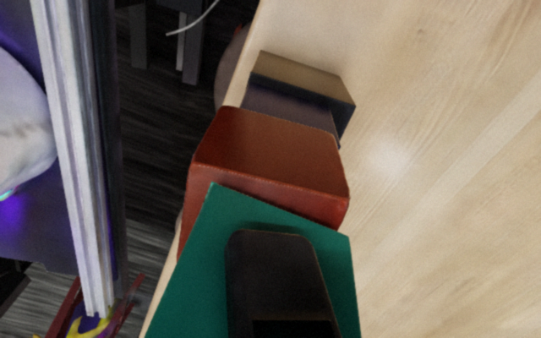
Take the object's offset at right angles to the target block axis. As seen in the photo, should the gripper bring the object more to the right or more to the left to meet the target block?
It should bring it more to the left.

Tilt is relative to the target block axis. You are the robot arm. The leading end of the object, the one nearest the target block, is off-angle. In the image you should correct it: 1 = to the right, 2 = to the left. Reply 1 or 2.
2

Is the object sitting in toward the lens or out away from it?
out

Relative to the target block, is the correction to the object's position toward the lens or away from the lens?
Toward the lens

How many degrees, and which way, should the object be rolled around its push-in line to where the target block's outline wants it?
8° counterclockwise.

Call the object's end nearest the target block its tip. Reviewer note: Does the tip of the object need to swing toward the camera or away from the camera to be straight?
The tip needs to swing 4° away from the camera.
